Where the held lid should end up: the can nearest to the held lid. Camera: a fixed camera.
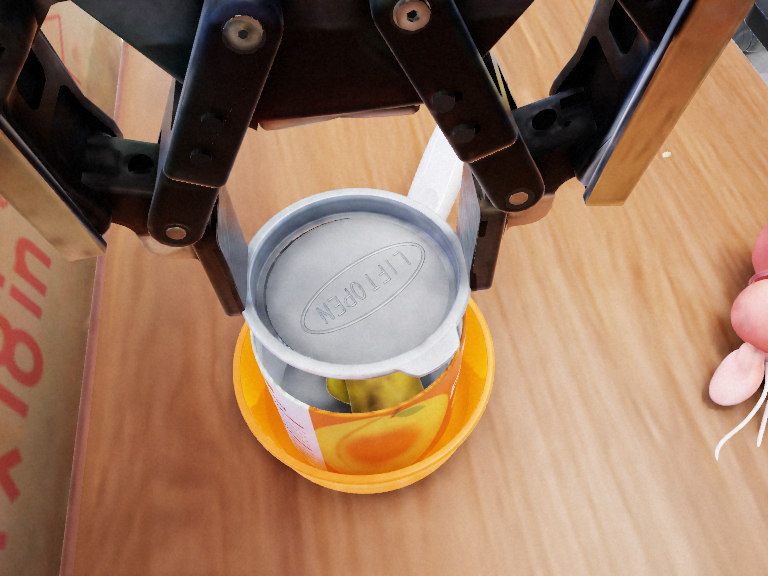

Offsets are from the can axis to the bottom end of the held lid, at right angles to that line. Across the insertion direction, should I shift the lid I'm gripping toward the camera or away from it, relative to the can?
I should shift it toward the camera.
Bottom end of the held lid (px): [356, 289]
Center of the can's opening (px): [358, 317]
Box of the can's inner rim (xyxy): [253, 235, 461, 412]
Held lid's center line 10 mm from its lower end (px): [354, 269]
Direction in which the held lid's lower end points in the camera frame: [0.03, 0.57, 0.82]
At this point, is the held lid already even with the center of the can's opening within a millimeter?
No
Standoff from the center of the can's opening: 0.50 cm
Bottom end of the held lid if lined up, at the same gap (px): [357, 308]
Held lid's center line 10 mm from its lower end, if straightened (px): [354, 270]
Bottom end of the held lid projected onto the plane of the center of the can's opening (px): [357, 299]
